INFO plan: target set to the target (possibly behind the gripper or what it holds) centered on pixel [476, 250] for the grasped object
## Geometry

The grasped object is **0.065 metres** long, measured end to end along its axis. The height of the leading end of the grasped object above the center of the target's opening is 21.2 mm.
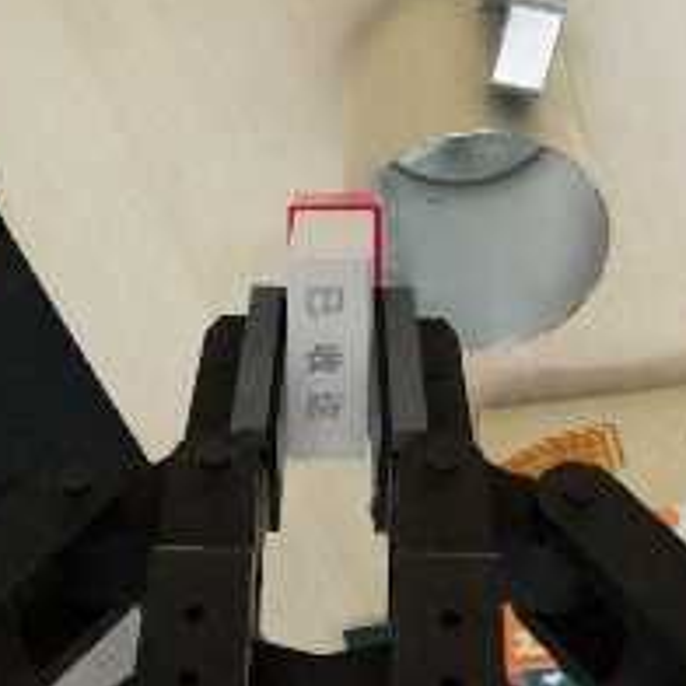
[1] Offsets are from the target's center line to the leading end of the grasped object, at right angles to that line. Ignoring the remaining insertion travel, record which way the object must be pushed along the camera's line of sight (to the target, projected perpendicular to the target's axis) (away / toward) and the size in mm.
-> Away, 7 mm

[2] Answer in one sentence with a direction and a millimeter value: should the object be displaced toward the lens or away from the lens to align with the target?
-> It should be displaced 7 mm away from the lens.

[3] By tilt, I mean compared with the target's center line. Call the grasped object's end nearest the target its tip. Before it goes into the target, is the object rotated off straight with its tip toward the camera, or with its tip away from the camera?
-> It's rotated with its tip away from the camera.

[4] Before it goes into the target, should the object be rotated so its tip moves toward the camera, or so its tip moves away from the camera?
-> It should be rotated so its tip moves toward the camera.

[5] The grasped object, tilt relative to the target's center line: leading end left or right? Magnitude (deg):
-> left, 3°

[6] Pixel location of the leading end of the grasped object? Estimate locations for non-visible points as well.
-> (337, 282)

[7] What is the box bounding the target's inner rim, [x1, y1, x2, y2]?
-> [345, 134, 607, 350]

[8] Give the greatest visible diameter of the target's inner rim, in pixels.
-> 263 px

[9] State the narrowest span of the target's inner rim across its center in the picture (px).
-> 213 px

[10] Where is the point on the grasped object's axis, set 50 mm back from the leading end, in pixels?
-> (330, 339)

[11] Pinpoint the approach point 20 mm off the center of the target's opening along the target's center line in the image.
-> (481, 305)

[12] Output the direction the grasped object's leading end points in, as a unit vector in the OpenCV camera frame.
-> [0.12, -0.06, 0.99]

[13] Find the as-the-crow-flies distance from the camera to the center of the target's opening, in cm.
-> 25.4 cm

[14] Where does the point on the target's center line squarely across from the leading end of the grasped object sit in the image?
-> (481, 308)

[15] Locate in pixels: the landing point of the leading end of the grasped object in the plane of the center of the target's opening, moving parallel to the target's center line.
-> (342, 225)

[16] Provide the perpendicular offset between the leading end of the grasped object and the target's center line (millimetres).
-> 32 mm
